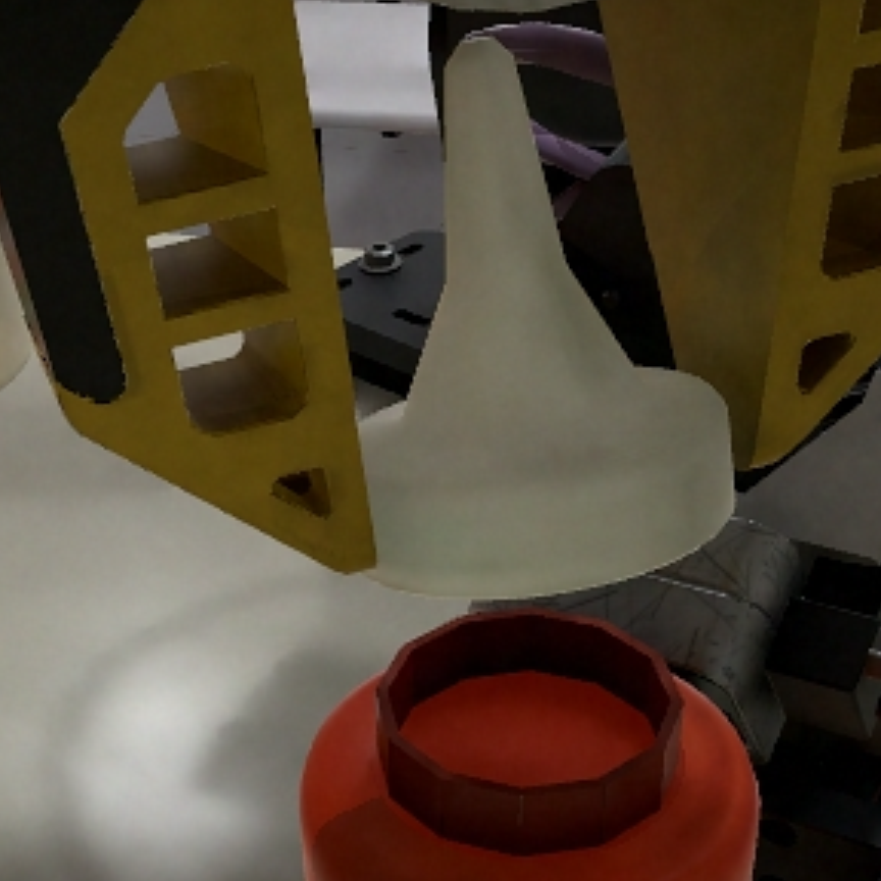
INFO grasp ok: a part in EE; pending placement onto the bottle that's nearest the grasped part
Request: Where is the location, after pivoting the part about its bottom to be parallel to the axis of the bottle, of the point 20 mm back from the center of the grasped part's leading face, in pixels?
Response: (543, 360)
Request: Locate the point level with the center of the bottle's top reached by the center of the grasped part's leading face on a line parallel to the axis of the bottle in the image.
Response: (532, 706)
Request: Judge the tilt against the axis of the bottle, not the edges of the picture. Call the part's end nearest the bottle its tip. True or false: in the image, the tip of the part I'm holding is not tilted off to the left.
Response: True
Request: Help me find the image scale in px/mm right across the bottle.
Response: 8.9
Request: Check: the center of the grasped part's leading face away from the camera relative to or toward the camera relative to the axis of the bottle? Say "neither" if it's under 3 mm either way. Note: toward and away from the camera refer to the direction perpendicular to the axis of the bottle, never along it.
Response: neither
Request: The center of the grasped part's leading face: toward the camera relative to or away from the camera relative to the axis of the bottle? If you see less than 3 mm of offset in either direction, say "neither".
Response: neither
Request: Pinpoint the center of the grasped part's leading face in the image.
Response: (538, 532)
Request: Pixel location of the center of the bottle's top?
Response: (528, 695)
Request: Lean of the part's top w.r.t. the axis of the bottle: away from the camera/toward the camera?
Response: away
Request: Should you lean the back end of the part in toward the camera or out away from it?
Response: toward
